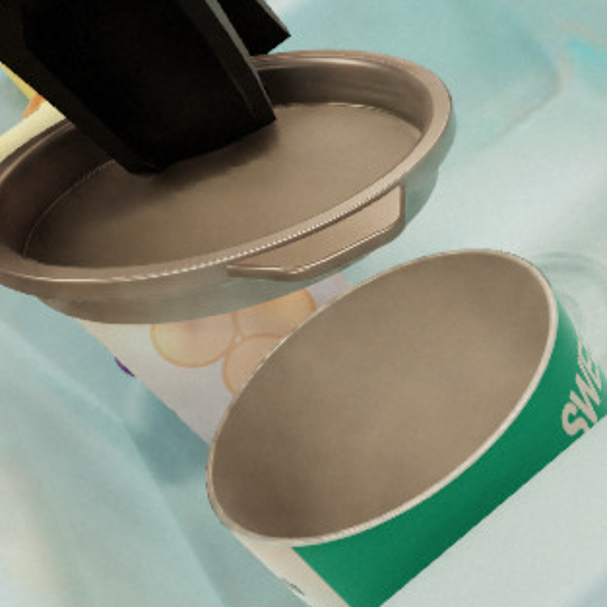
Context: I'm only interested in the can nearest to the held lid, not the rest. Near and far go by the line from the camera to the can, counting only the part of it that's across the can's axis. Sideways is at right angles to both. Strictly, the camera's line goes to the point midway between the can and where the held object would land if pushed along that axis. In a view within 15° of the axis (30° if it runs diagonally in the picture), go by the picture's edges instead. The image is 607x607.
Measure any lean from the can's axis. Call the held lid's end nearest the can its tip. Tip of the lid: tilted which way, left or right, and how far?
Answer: 16° to the left

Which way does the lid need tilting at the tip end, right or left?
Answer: Right

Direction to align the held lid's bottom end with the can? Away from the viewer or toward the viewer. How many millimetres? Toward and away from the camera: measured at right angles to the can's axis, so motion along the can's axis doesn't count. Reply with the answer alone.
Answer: 0.4 mm toward
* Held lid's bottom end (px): (237, 206)
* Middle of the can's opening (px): (377, 381)
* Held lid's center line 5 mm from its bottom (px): (224, 173)
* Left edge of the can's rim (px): (216, 502)
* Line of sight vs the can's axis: 58°
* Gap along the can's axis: 34.6 mm
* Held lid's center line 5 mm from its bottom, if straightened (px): (214, 177)
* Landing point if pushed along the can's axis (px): (376, 380)
